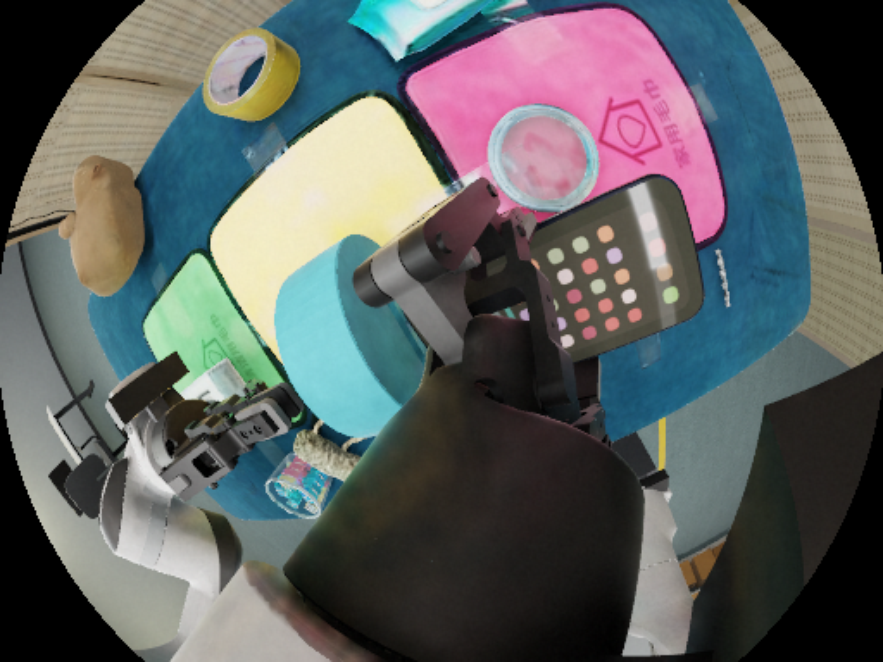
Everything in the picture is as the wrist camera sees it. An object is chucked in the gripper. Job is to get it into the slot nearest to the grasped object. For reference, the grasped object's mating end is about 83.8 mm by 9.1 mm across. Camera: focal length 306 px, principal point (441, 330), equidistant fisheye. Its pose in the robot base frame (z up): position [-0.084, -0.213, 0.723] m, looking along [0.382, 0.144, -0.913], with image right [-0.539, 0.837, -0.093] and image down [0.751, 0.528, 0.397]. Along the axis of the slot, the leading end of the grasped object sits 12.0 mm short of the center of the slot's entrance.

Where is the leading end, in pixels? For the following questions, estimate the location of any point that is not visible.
(431, 350)
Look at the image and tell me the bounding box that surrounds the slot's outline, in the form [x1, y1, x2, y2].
[365, 263, 431, 376]
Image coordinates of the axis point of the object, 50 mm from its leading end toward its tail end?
(498, 323)
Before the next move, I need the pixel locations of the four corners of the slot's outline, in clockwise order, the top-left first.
(365, 267), (371, 263), (431, 367), (429, 376)
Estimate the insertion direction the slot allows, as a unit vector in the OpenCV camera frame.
[-0.88, 0.39, 0.26]
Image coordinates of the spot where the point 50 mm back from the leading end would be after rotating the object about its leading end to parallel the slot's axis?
(501, 320)
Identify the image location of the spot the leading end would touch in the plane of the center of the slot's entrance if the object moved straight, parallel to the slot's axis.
(415, 357)
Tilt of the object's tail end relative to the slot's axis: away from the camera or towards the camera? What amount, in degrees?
Towards, 14.6 degrees
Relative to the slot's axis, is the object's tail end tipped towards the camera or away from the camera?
Towards
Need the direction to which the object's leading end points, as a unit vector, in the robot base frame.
[0.88, -0.41, -0.24]
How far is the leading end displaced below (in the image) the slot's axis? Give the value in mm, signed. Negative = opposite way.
+26.0
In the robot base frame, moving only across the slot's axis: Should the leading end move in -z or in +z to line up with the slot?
-z
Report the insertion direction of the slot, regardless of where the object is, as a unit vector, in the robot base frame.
[0.87, -0.50, 0.00]
